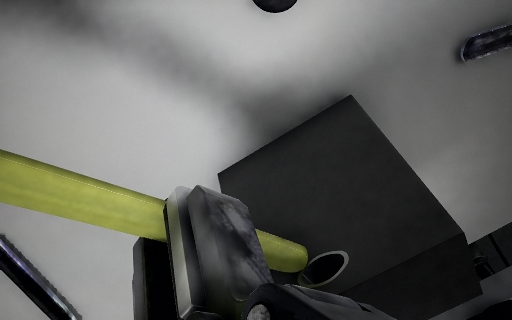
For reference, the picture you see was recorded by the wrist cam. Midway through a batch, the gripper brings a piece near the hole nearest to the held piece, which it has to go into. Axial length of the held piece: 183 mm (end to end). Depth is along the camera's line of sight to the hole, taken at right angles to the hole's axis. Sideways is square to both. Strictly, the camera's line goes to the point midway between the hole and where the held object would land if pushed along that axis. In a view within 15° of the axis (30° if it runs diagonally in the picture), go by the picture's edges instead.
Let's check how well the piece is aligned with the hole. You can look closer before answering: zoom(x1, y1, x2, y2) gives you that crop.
zoom(230, 190, 360, 320)
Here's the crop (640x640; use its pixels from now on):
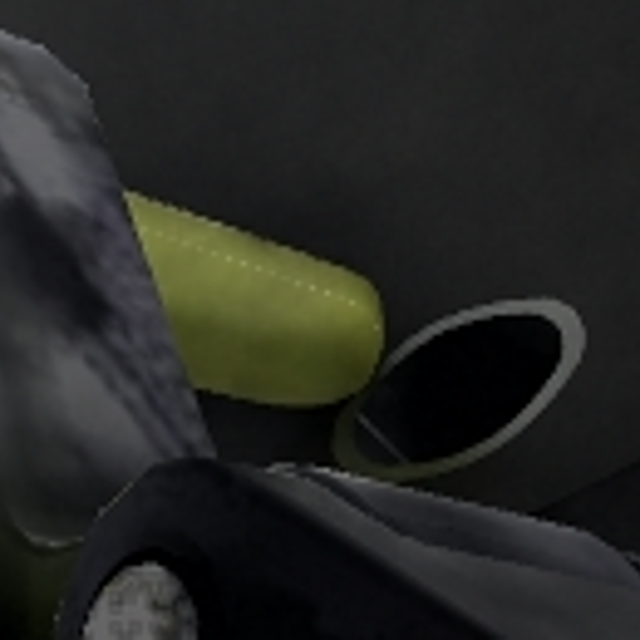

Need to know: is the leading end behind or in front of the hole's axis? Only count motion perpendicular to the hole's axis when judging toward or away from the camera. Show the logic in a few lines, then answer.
Leading end at [348, 349], hole at [456, 388]
Gap along the axis ≈ 2.0 mm
Pushed straight in, it lands at [359, 361]
Its miss has a component of 86.1 px away from the viewer
Scale that way ≈ 12.04 px/mm
Offset = 86.1 / 12.04 = 7.2 mm
Answer: Behind

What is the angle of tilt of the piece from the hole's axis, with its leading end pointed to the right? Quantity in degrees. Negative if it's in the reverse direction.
22
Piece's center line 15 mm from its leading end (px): [193, 305]
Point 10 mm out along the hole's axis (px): [399, 324]
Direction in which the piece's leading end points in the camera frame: [0.76, 0.34, 0.55]
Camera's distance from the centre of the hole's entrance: 14.1 cm
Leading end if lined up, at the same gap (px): [445, 376]
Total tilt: 23°
